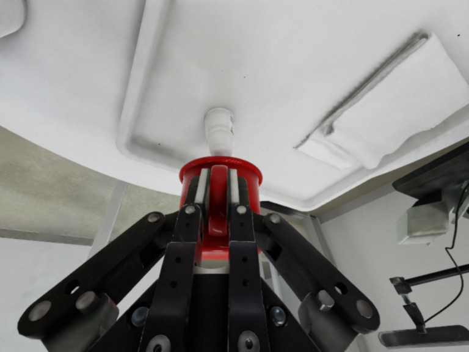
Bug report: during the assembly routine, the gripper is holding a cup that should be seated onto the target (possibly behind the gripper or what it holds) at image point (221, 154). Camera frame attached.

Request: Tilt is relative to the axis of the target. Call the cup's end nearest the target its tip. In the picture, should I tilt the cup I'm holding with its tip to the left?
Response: Yes
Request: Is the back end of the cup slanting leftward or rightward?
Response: It slants leftward.
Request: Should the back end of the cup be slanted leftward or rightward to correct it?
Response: It should be slanted rightward.
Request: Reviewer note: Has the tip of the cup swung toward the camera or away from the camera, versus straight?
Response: The tip has swung 10° toward the camera.
